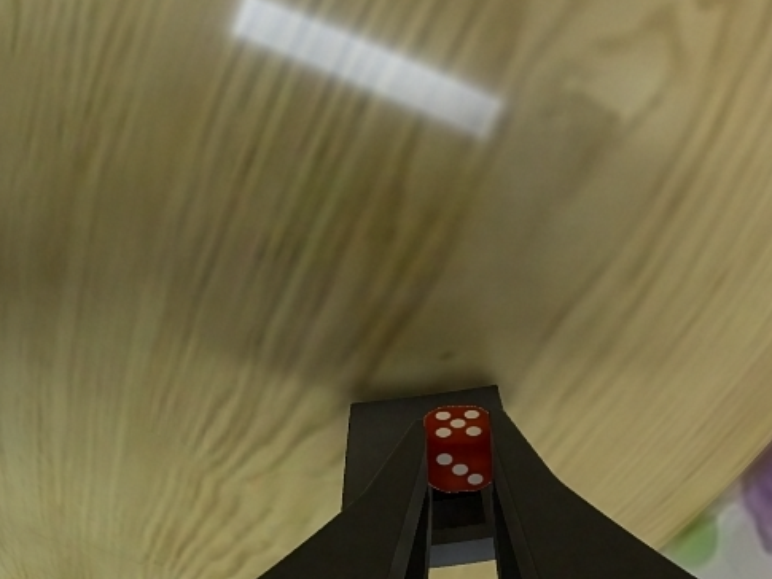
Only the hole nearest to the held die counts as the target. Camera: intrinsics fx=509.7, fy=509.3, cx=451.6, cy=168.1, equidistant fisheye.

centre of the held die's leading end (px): [459, 472]
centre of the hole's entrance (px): [452, 503]
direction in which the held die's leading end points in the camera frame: [0.03, 0.99, 0.14]
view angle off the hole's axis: 34 degrees
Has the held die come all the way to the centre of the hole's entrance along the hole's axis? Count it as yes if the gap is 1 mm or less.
no
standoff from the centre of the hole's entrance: 17 mm
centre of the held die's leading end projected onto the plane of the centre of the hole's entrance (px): [467, 512]
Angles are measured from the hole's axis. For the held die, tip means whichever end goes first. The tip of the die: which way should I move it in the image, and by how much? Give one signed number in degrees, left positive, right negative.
-7°
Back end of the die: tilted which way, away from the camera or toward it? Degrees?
Away from the camera, 10°
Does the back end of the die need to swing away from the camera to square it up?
No
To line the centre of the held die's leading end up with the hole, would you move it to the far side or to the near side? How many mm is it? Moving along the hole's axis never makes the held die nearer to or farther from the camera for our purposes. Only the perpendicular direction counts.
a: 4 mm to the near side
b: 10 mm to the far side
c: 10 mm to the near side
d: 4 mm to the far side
d
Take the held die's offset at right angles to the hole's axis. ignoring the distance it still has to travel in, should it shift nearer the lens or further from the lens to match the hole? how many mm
further from the lens, 4 mm
